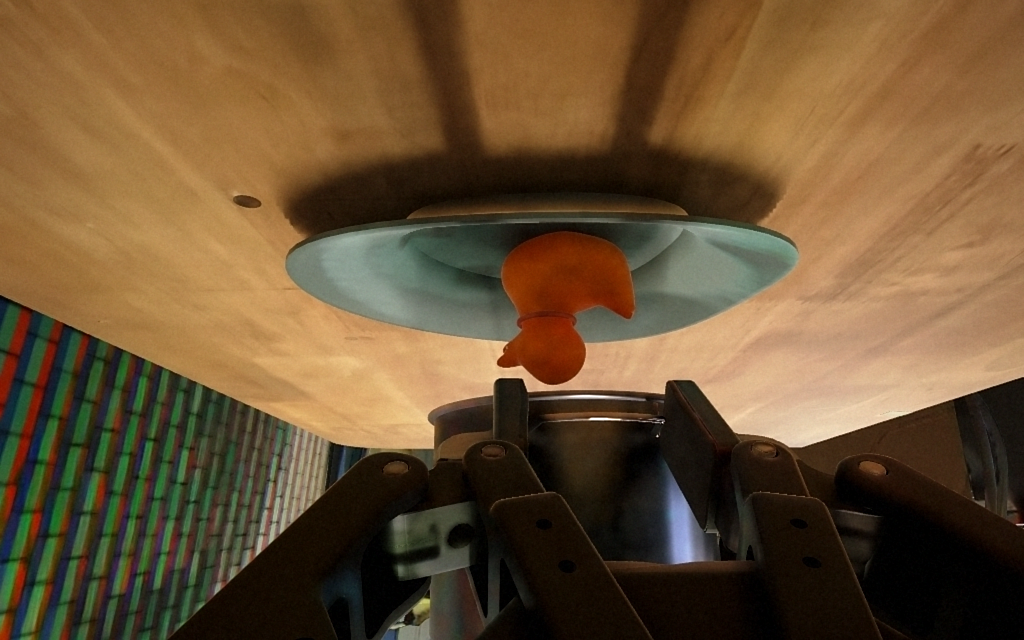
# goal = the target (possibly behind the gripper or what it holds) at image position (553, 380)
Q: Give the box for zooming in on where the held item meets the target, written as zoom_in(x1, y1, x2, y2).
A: zoom_in(250, 150, 740, 640)
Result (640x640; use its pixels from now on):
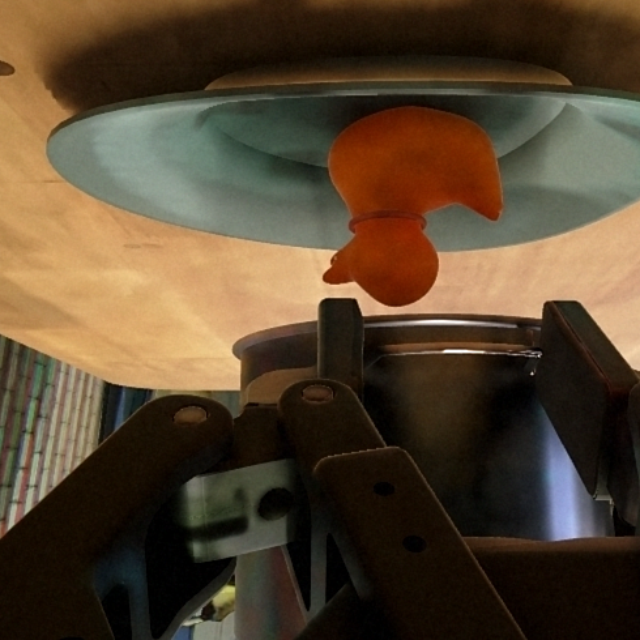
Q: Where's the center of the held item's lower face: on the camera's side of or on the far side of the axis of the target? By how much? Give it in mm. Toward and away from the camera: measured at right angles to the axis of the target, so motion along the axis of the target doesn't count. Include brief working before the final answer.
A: Leading end at (415, 347), target at (396, 301)
Gap along the axis ≈ 12.9 mm
Pushed straight on, it lands at (414, 299)
Its miss has a component of 1.8 px towards the camera
Scale that way ≈ 0.84 px/mm
Offset = 1.8 / 0.84 = 2.1 mm
Answer: Camera's side, 2.1 mm
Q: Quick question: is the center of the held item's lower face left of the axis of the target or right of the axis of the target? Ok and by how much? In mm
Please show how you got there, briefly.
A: Leading end at (415, 347), target at (396, 301)
Gap along the axis ≈ 12.9 mm
Pushed straight on, it lands at (414, 299)
Its miss has a component of 17.8 px right
Scale that way ≈ 3.73 px/mm
Offset = 17.8 / 3.73 = 4.8 mm
Answer: Right, 4.8 mm
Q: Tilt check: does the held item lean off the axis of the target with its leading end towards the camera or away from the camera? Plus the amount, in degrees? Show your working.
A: If it were straight, the held item would be seen about 80° from end-on
It's seen about 81° from end-on
Its tail end leans 81 - 80 = 1° away from the camera, so its leading end points towards the camera
Answer: Towards, 1°
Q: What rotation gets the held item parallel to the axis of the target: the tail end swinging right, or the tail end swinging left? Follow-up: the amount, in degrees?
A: 0°
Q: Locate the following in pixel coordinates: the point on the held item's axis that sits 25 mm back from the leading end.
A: (418, 446)
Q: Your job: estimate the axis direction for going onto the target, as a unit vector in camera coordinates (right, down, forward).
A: [0.00, -0.95, 0.31]
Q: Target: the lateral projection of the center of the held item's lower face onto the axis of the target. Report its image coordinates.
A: (397, 349)
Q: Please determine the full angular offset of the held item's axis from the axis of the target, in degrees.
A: 1°
